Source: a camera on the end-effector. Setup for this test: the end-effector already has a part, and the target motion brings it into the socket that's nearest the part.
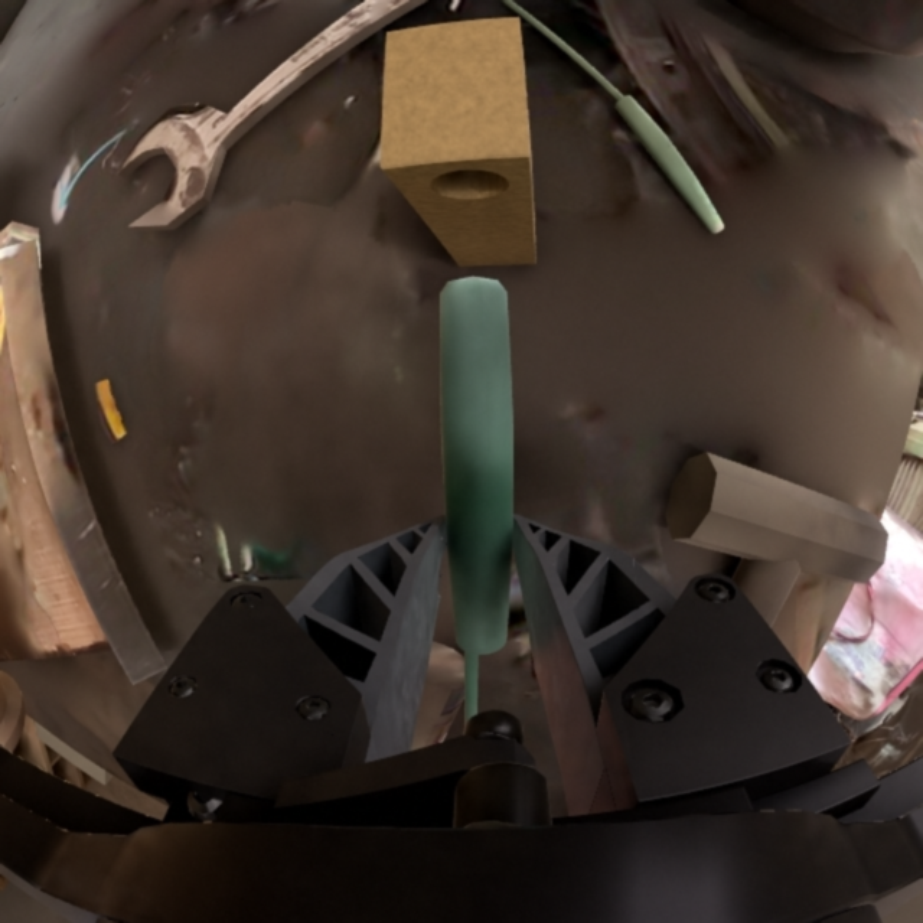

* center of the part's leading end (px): (472,276)
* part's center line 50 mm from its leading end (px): (477,498)
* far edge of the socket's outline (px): (469,199)
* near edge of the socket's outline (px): (469,169)
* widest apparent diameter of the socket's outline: 79 px
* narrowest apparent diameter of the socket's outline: 29 px
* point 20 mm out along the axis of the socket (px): (471,272)
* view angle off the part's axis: 87.2°
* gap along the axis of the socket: 20.6 mm
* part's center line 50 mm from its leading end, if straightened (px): (475,511)
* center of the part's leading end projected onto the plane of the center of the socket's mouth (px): (471,186)

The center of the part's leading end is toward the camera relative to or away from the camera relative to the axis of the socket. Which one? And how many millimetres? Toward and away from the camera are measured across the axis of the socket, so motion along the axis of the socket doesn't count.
away, 0.8 mm

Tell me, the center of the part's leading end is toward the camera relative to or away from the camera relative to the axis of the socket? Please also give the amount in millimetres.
away, 0.8 mm

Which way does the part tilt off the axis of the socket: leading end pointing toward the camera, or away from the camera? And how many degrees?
toward, 9.3°

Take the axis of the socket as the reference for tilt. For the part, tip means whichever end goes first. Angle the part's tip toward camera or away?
away
